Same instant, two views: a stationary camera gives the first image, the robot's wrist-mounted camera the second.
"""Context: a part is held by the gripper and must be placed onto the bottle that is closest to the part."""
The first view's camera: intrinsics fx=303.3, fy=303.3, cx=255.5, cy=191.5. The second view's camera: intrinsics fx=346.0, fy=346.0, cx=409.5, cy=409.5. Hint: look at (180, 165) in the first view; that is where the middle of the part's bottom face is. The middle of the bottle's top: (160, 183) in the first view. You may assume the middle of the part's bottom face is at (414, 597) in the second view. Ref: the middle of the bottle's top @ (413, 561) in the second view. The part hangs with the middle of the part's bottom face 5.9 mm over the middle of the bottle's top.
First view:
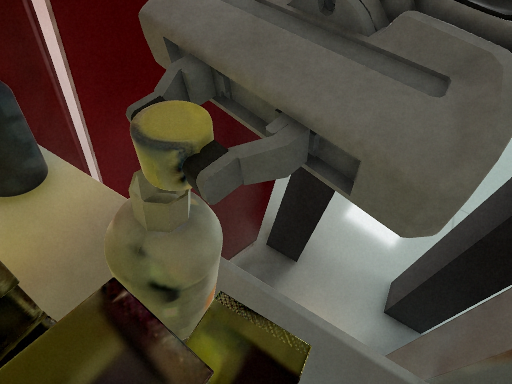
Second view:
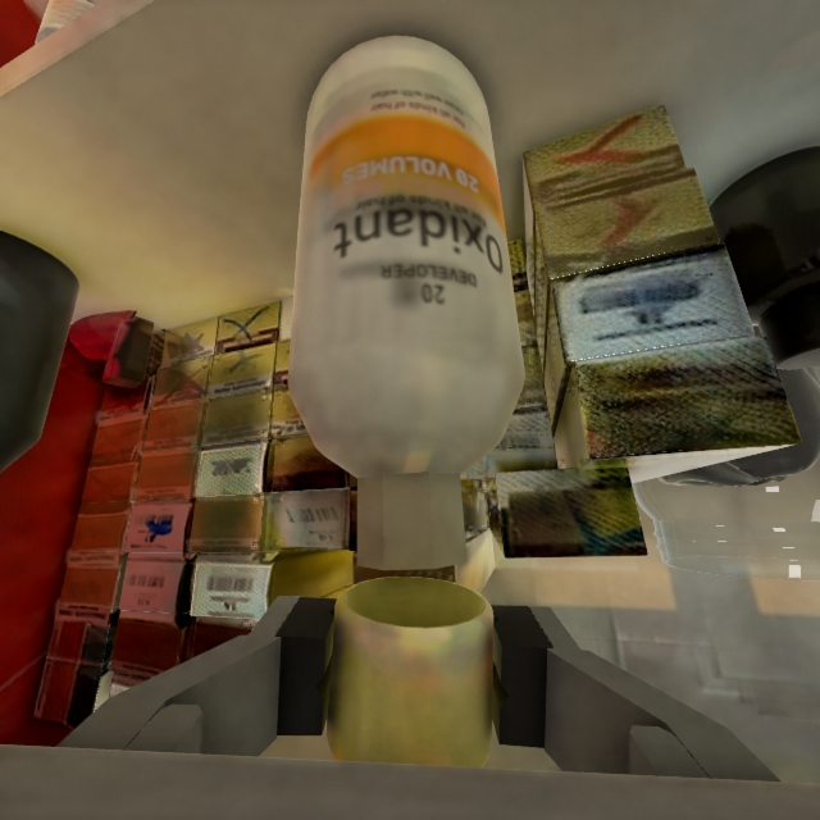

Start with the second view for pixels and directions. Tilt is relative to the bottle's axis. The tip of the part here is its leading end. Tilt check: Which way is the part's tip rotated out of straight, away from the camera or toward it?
The tip is rotated 6° toward the camera.

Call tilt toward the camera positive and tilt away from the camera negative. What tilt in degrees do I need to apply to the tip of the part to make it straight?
-6°

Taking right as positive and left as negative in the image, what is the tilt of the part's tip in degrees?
5°

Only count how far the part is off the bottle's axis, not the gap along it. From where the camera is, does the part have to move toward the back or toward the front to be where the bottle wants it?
back

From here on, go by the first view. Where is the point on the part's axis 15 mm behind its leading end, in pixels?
(175, 140)

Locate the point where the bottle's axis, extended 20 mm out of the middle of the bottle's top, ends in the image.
(157, 151)

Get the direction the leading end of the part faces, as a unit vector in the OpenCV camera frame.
[-0.04, 0.65, 0.76]

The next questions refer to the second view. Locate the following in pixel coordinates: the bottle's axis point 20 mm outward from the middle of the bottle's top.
(416, 652)

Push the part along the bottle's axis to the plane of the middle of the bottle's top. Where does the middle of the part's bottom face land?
(413, 567)

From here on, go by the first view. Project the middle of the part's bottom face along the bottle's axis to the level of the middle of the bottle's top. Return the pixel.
(180, 174)

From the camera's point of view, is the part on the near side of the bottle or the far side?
The far side.

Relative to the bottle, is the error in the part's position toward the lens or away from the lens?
Away from the lens
